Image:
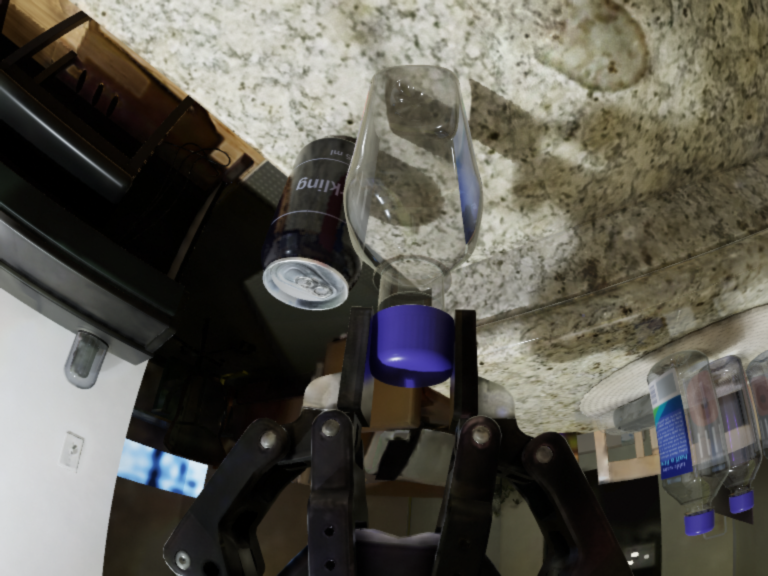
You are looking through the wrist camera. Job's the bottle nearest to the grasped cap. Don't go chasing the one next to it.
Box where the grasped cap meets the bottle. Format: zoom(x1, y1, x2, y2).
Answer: zoom(340, 270, 470, 400)
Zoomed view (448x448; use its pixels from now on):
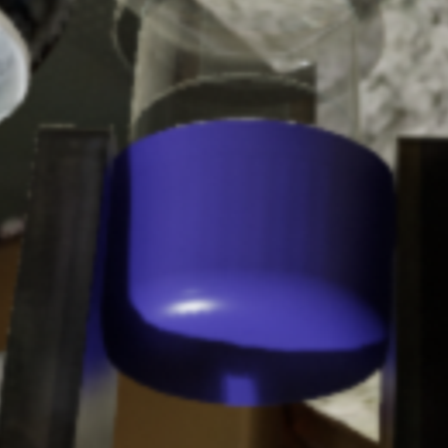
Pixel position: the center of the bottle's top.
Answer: (245, 144)
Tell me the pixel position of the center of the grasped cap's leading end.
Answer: (249, 190)
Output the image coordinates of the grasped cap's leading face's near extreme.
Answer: (253, 115)
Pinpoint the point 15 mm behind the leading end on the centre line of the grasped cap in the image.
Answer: (246, 323)
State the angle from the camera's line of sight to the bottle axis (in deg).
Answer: 60 degrees
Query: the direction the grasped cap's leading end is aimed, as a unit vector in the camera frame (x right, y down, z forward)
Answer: [0.06, -0.84, 0.55]
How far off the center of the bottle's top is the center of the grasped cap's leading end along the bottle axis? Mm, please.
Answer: 6.6 mm
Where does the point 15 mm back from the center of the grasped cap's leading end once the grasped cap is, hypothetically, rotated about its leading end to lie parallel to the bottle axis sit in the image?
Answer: (244, 322)
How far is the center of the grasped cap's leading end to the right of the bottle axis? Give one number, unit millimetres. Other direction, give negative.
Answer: 0.7
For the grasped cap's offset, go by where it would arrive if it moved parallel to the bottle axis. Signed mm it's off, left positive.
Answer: -0.7 mm
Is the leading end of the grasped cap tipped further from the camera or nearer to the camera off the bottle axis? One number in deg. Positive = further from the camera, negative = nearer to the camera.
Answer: -1
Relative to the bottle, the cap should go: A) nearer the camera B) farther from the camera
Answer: B
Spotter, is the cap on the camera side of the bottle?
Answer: Yes
